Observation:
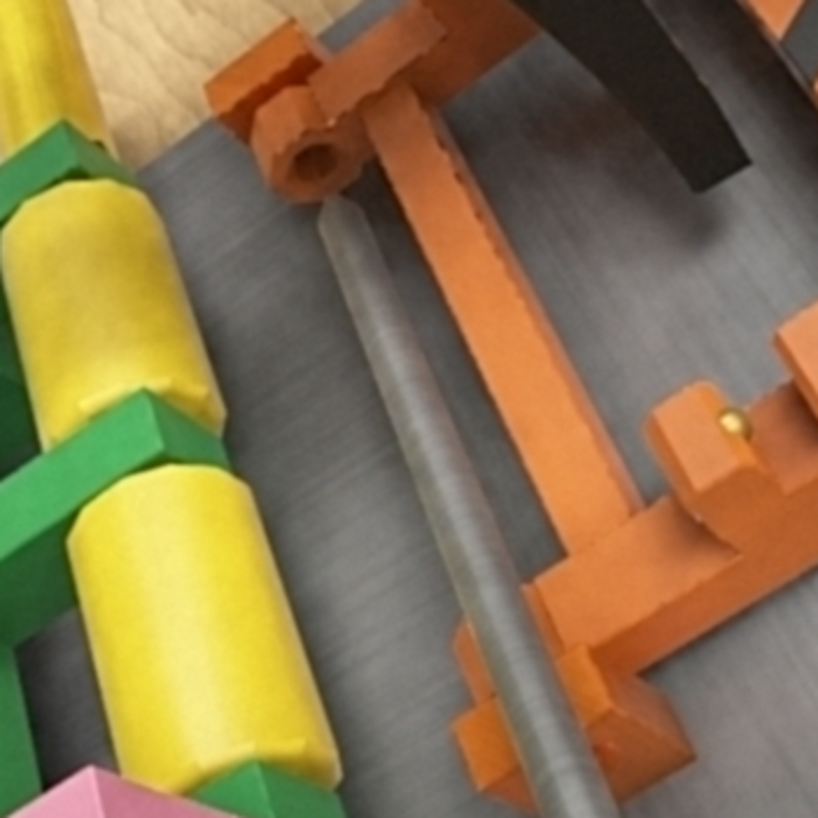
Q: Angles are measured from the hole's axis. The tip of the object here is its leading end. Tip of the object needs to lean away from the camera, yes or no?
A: No

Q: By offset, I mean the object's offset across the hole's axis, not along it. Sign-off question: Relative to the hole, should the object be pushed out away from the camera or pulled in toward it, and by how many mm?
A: In toward the camera, 2.4 mm
